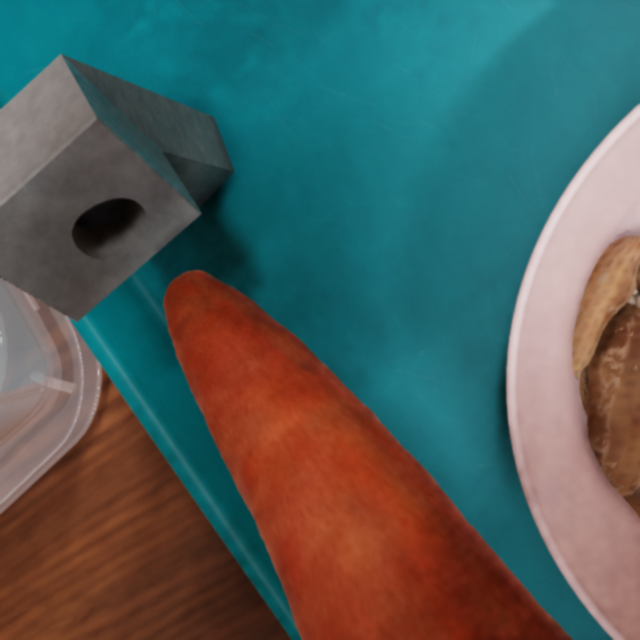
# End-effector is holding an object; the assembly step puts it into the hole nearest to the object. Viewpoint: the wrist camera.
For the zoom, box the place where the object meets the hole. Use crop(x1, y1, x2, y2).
crop(20, 180, 400, 560)
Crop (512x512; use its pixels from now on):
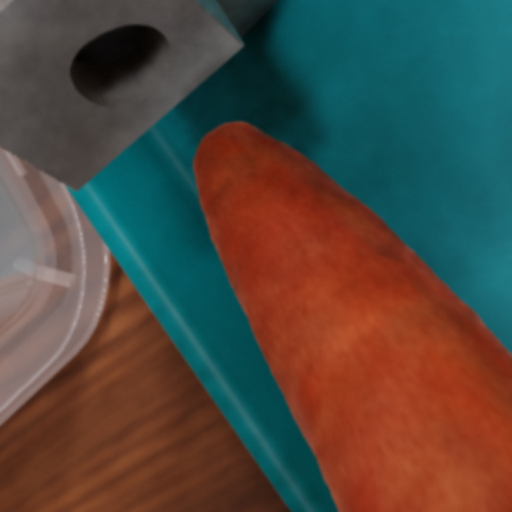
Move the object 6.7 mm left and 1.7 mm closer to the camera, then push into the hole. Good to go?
No. Tilt the object's tail end 2° left and 4° farther from the camera, pivoting on its leading end. Then make that move, and slide it straight in.
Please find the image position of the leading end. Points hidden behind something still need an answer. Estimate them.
(220, 137)
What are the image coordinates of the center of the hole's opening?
(122, 65)
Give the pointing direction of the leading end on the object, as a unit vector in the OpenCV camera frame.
[-0.48, -0.59, 0.66]
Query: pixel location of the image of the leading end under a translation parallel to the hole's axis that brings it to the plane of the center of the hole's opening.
(172, 53)
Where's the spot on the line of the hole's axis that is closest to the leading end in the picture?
(166, 153)
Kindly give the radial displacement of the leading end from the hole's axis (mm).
6.9
